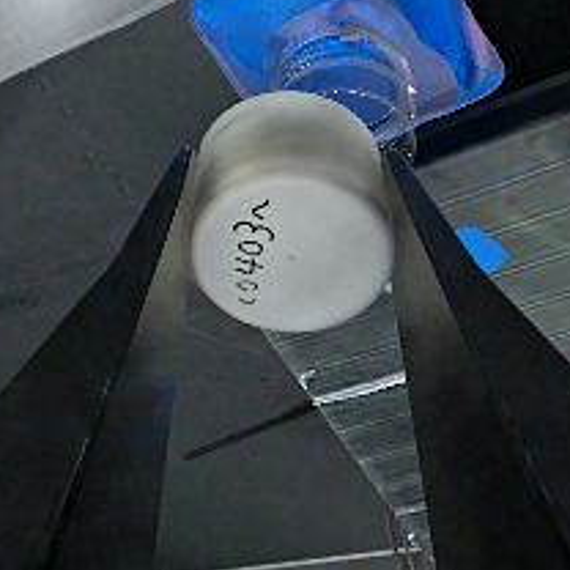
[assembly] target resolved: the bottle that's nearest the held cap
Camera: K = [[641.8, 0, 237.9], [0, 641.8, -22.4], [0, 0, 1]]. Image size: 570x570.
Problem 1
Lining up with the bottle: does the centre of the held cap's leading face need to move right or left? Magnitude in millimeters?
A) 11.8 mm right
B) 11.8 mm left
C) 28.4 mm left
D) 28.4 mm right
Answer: A
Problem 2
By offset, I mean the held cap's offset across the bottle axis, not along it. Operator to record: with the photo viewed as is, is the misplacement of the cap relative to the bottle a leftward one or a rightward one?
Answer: Leftward
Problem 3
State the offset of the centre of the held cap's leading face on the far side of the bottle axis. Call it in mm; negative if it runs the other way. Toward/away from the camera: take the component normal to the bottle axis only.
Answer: 0.3
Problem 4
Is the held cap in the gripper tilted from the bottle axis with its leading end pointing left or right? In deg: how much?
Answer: 3° left
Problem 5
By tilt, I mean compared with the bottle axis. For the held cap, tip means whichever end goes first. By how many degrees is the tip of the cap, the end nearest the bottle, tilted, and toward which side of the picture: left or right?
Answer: 3° to the left
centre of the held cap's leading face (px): (288, 170)
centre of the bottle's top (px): (341, 151)
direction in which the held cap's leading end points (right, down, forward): [0.05, -0.35, 0.94]
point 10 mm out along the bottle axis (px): (342, 180)
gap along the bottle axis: 6.9 mm
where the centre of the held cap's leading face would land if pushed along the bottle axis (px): (289, 150)
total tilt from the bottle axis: 4°
